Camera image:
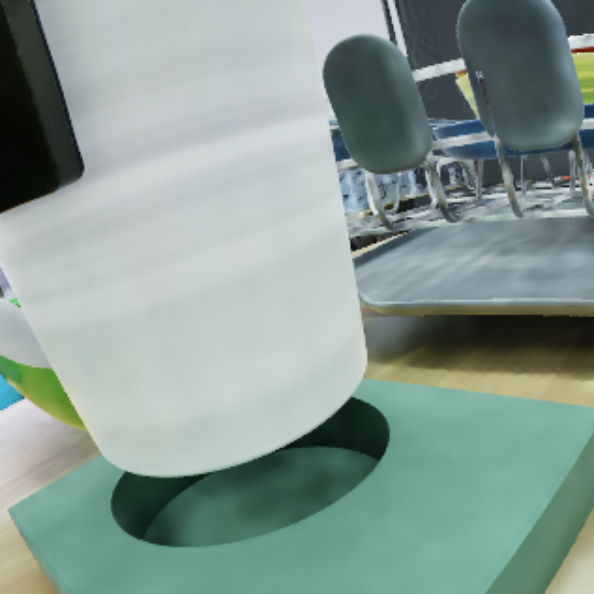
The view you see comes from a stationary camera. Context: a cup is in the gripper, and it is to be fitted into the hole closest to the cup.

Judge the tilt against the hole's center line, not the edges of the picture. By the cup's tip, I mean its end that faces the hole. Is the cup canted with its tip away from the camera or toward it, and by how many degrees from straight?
Tip away from the camera, 8°

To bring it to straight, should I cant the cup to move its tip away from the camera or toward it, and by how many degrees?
Tip toward the camera, 8°

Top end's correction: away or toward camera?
away

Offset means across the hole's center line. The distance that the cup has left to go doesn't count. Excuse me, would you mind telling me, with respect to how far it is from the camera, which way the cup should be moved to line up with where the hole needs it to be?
Nearer the camera

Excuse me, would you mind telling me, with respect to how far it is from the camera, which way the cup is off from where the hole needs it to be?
Too far from the camera

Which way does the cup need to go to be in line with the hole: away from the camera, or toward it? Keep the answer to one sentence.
It needs to go toward the camera.

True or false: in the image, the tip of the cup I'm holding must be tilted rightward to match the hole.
False

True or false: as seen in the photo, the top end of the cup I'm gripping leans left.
True

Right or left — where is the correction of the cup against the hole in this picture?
Left

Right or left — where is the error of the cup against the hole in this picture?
Right

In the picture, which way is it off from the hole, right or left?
right
